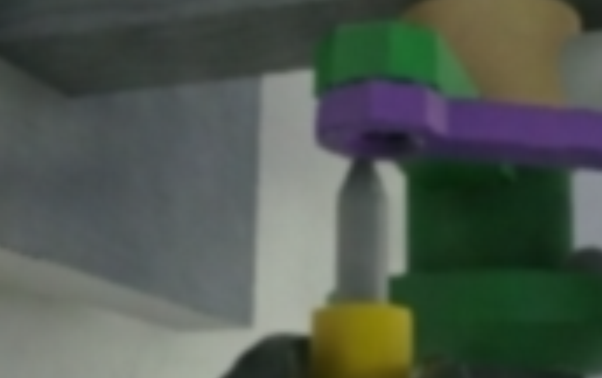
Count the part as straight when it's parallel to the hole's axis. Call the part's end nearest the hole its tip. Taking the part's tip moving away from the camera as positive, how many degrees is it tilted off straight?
5°
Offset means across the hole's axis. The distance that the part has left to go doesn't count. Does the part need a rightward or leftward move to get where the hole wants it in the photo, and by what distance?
Rightward, 2.8 mm
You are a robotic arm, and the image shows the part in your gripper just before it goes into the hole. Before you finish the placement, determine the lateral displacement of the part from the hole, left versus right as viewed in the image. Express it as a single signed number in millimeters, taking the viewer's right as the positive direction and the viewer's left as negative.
-2.8 mm
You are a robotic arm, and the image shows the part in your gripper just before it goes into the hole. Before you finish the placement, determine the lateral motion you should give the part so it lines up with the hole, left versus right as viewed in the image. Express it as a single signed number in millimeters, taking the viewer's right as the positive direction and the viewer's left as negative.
+2.8 mm
